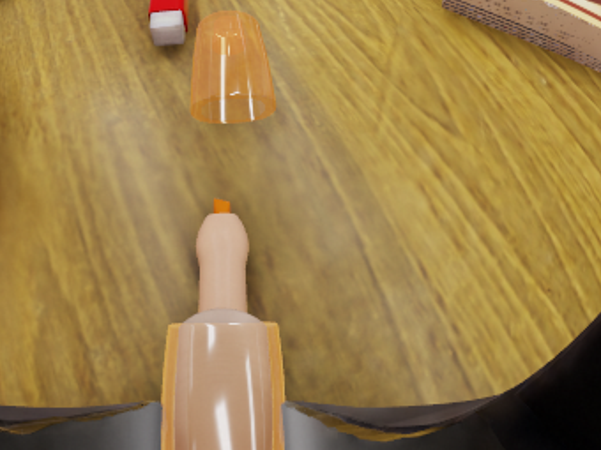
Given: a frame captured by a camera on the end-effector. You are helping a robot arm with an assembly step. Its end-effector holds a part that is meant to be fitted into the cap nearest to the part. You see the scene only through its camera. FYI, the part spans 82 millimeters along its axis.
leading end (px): [221, 198]
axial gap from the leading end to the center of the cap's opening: 26.3 mm
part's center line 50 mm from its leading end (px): [223, 393]
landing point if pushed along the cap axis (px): [218, 115]
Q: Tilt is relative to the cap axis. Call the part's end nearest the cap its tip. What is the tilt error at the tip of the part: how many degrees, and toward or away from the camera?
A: 2° away from the camera
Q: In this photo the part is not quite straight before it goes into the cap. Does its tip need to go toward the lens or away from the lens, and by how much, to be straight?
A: Toward the lens, 2°
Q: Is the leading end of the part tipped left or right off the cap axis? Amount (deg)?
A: right, 1 degree
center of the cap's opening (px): [233, 109]
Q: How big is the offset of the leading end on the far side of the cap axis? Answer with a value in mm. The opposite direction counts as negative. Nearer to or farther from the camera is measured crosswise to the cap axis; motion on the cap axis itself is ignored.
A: 2.5
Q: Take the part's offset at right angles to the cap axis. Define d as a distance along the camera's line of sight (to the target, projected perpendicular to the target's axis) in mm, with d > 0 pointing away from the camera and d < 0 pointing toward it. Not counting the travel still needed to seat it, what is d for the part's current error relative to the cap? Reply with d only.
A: 2.5
